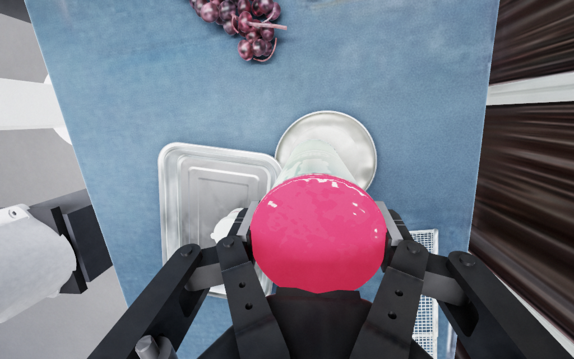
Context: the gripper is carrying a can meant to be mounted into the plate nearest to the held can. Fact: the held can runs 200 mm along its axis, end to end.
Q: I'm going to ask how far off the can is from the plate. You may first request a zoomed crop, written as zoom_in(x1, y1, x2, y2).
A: zoom_in(200, 50, 400, 250)
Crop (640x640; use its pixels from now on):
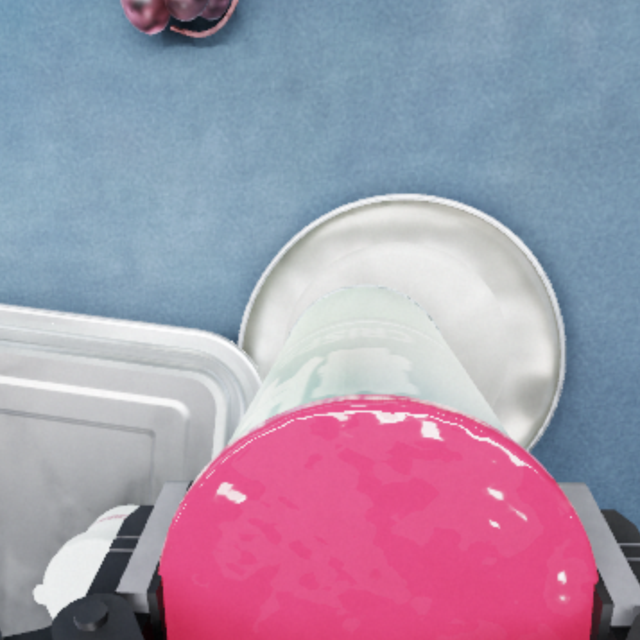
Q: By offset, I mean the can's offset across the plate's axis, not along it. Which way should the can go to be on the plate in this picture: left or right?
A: right
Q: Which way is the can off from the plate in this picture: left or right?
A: left
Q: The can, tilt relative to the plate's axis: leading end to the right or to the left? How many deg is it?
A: 0.2 deg left
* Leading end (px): (363,366)
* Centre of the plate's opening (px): (398,364)
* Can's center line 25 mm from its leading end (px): (364,378)
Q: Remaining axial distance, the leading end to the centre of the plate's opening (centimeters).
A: Can't tell exactly from nearly end-on: about 0 to 2.9 cm. A side view would settle it.
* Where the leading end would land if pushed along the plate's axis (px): (363,365)
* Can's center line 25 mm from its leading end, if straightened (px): (363,378)
